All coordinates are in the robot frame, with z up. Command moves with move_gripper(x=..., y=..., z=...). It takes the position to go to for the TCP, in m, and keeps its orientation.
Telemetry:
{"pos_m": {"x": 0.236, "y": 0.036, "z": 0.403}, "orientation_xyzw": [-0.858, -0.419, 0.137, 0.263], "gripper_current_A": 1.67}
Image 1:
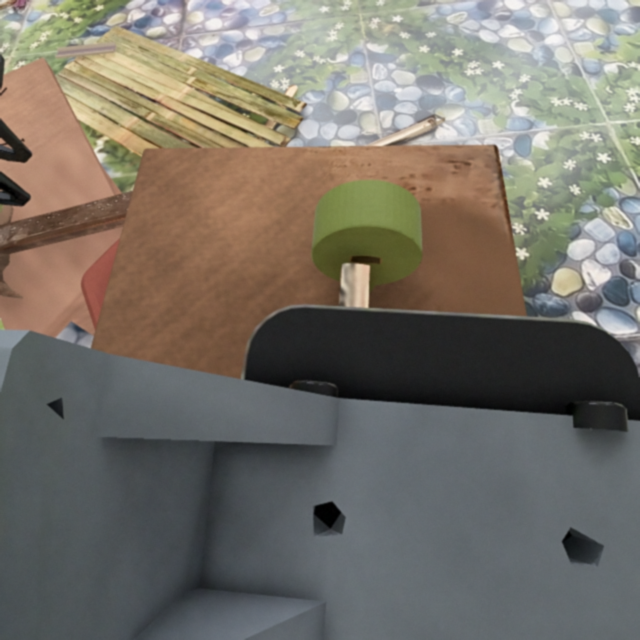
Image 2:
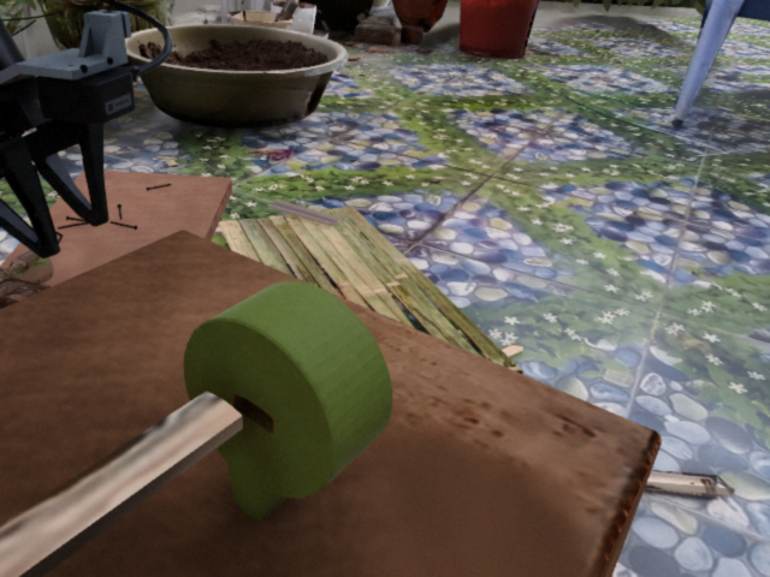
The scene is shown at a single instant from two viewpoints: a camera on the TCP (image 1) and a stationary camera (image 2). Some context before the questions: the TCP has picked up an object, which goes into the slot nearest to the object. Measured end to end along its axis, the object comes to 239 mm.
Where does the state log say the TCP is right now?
{"x": 0.236, "y": 0.036, "z": 0.403}
